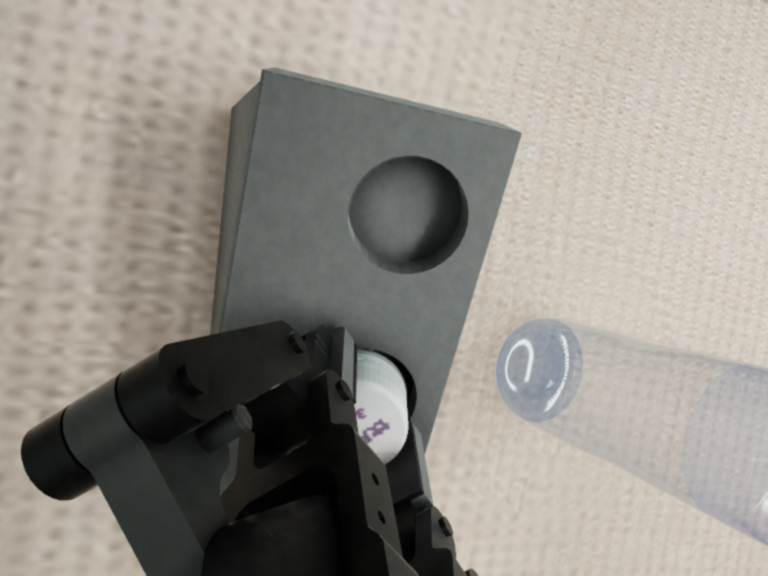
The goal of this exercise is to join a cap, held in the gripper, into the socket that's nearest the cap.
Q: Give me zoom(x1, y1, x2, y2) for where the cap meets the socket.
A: zoom(240, 280, 450, 490)
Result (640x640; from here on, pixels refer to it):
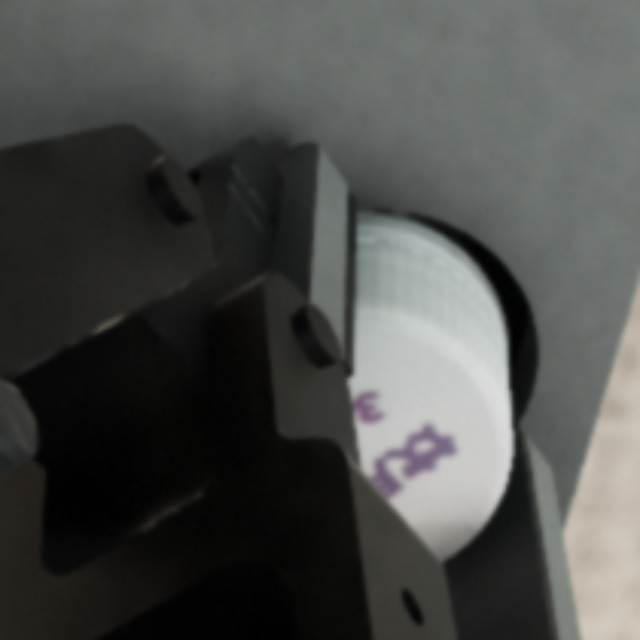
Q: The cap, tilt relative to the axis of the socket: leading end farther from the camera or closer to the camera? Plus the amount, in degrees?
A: 0 degrees
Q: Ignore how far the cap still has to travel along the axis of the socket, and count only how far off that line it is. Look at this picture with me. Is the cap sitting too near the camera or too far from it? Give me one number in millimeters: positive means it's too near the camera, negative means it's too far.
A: +3 mm
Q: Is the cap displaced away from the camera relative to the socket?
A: No
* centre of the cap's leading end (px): (353, 349)
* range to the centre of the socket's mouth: 20.5 cm
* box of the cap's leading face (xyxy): [197, 209, 507, 481]
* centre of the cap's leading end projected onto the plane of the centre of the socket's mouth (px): (352, 332)
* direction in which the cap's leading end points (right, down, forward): [-0.04, -0.35, 0.94]
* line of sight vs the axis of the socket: 30 degrees
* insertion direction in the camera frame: [-0.05, -0.34, 0.94]
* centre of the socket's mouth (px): (372, 360)
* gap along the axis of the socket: 0.4 cm
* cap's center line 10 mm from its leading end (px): (352, 401)
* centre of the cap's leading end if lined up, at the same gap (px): (372, 378)
